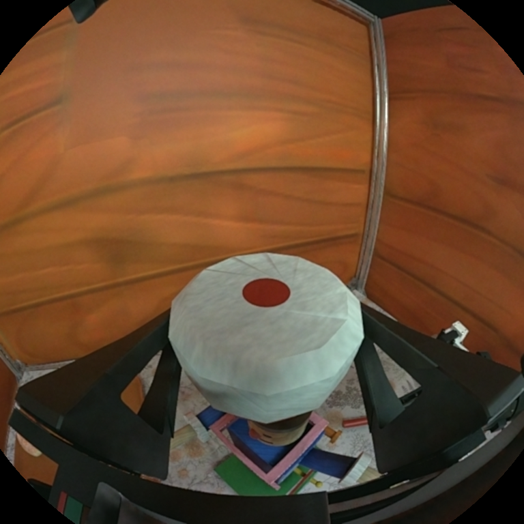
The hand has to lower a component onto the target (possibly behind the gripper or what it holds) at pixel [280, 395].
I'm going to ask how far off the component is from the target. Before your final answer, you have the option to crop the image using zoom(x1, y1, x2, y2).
zoom(150, 230, 400, 480)
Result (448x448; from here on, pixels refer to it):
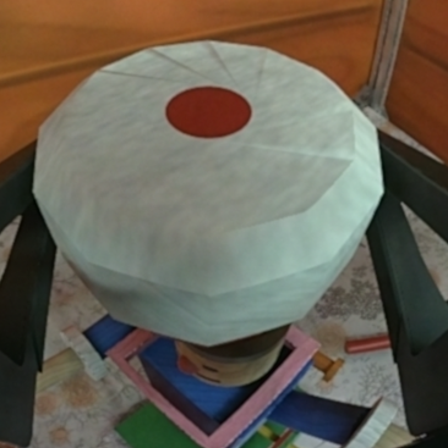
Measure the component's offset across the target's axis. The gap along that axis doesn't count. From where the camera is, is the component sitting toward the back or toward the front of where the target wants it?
front
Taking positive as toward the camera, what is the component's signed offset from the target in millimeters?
+1.1 mm
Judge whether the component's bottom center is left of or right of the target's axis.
Left
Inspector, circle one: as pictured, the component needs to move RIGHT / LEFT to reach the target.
Right
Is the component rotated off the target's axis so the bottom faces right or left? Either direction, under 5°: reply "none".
none
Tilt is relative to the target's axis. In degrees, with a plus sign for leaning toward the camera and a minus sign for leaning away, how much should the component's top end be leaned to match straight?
-2°
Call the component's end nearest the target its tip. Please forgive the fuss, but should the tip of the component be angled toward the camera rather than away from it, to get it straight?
Yes
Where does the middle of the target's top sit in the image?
[233, 295]
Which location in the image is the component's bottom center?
[206, 262]
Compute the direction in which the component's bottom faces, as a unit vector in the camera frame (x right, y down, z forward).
[0.00, 0.87, 0.49]
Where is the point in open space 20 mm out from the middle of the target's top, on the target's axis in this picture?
[237, 267]
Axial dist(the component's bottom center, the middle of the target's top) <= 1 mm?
No
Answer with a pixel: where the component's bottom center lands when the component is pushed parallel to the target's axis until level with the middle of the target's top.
[206, 297]
